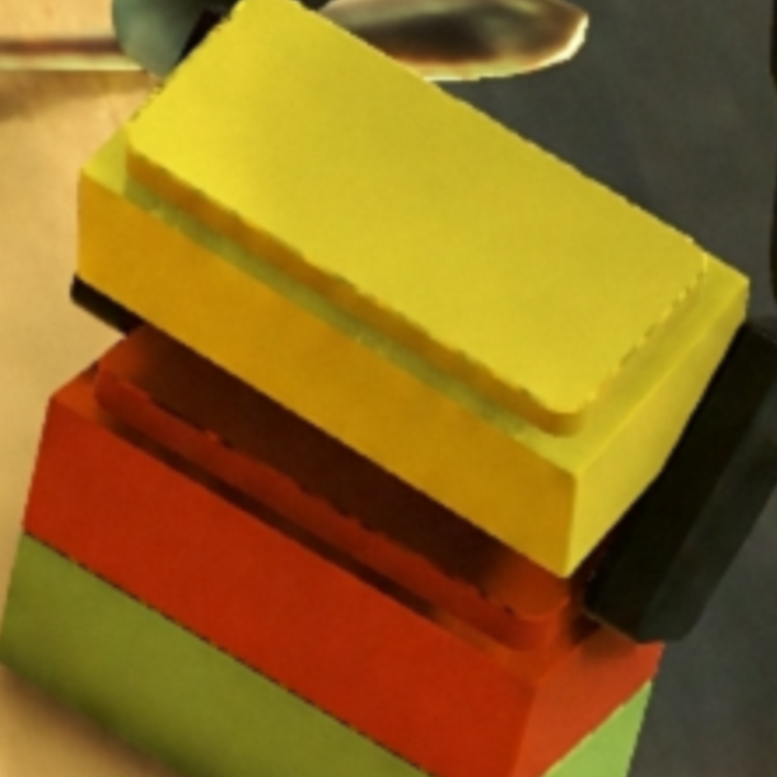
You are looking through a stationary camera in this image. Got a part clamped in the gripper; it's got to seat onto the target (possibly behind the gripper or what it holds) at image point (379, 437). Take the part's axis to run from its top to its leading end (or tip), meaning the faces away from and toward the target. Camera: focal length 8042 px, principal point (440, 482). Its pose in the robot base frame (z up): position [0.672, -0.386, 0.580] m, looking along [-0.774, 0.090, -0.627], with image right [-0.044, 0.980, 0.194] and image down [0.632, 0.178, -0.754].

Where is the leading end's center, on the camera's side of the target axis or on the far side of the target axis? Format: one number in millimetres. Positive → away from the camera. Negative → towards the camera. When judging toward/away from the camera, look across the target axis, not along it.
0
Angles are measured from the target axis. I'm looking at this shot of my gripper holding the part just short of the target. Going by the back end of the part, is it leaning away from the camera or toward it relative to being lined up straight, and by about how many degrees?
Toward the camera, 17°
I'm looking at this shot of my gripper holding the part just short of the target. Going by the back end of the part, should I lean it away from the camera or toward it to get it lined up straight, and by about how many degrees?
Away from the camera, 17°
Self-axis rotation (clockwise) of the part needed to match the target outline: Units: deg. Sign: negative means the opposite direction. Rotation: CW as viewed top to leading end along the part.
0
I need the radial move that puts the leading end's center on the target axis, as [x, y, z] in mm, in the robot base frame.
[0.2, 0.0, 0.0]
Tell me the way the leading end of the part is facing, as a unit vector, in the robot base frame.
[-0.28, 0.13, -0.95]
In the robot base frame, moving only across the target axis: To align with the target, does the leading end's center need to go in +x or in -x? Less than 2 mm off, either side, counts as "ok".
ok
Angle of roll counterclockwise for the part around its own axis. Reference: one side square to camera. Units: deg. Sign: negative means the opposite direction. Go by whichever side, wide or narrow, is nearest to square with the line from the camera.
-33
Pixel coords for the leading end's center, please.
(405, 331)
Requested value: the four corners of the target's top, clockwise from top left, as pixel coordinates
(85, 362), (227, 253), (672, 512), (537, 629)
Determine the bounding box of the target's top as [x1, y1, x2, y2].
[85, 253, 672, 629]
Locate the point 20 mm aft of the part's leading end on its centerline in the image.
(413, 218)
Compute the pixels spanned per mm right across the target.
9.4
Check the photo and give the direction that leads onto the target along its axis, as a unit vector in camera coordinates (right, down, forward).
[-0.19, 0.75, 0.63]
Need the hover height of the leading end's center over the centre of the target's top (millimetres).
15 mm
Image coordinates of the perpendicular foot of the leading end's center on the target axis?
(405, 332)
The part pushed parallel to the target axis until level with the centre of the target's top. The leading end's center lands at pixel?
(379, 436)
